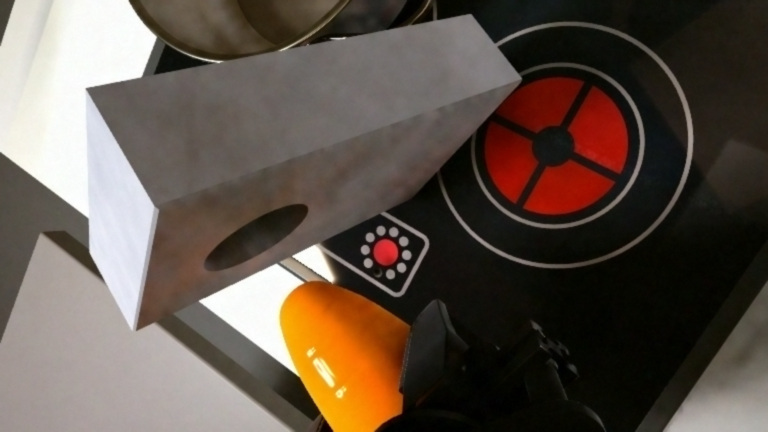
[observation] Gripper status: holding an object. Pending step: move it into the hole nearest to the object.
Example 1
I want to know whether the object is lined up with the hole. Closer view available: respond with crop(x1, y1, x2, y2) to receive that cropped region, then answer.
crop(90, 52, 470, 432)
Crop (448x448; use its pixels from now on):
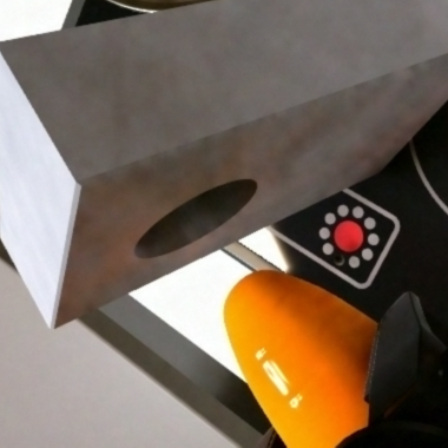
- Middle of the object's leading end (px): x=237, y=283
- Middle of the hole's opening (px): x=198, y=219
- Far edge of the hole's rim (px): x=207, y=234
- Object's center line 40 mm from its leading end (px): x=356, y=404
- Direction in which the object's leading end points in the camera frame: [-0.71, -0.69, 0.13]
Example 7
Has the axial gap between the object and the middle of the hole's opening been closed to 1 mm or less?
No
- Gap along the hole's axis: 0.0149 m
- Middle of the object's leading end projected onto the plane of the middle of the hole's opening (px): x=206, y=232
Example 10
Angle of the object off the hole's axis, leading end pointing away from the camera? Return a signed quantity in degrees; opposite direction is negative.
-1
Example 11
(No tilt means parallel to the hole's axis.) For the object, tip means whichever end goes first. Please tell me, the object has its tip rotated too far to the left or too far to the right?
Too far to the left.
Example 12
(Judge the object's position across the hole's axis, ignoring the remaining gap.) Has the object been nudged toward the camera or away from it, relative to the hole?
Away from it
